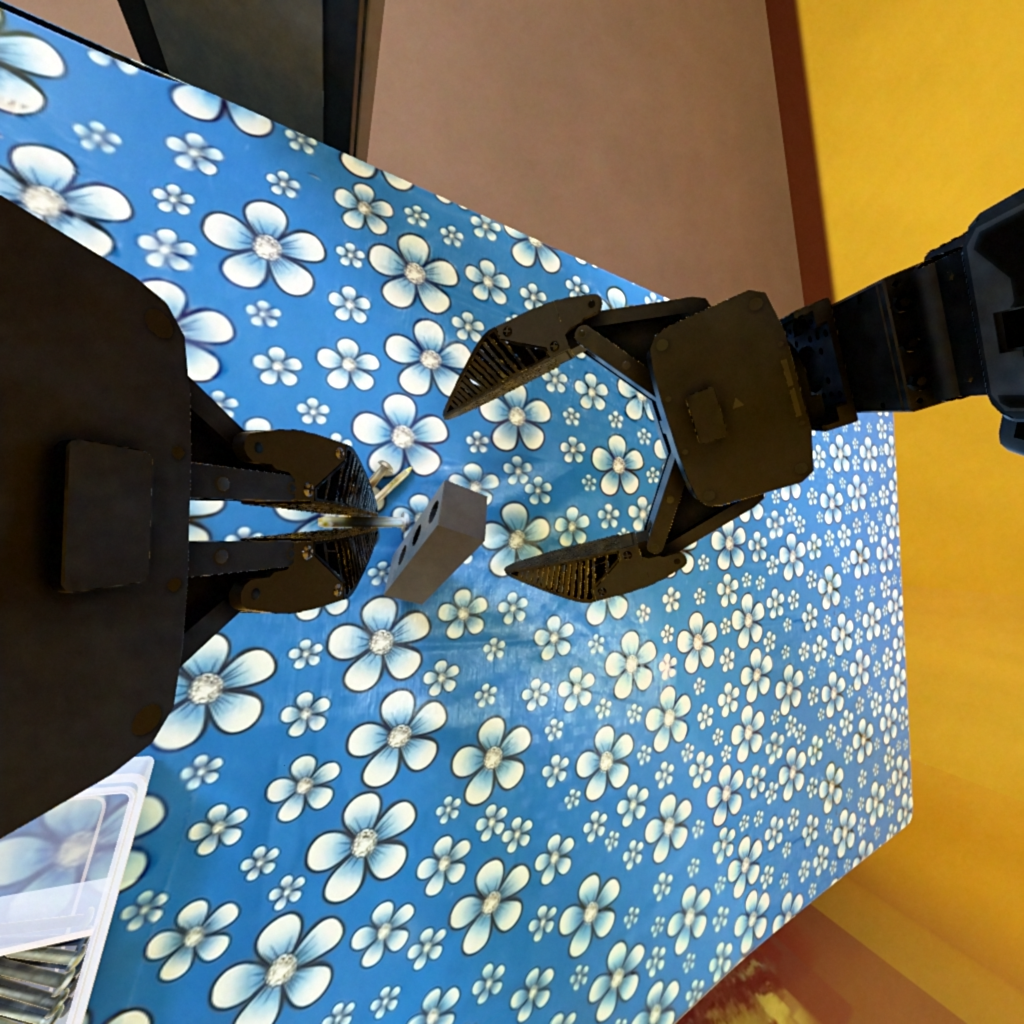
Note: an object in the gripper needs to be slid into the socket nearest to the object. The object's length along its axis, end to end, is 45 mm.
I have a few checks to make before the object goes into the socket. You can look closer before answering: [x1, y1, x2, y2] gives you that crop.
[310, 450, 440, 580]
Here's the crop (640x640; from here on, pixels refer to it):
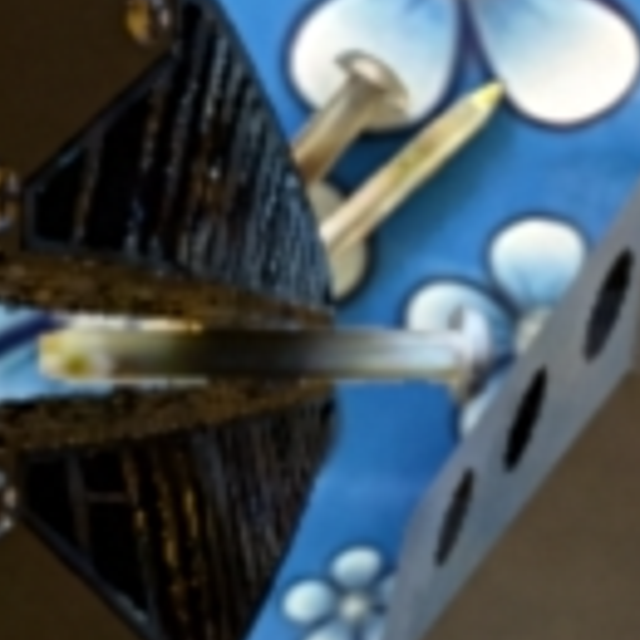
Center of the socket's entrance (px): (525, 419)
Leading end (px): (488, 354)
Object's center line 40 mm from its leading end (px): (96, 355)
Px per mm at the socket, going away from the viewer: 1.8
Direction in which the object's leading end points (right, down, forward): [0.85, 0.01, 0.52]
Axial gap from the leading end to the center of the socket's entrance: 6 mm
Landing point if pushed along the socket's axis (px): (540, 371)
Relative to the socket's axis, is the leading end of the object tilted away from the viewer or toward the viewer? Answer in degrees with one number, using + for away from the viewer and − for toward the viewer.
+6
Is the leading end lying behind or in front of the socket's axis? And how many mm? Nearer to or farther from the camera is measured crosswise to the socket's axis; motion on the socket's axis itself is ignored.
Unclear from this view: probably between 5 mm in front and 6 mm behind. I'd look again from closer, or from another side.
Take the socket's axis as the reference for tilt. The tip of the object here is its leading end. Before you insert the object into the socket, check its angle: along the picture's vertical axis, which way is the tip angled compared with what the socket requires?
Up
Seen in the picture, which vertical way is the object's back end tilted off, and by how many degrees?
Down, 18°
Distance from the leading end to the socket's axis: 6 mm
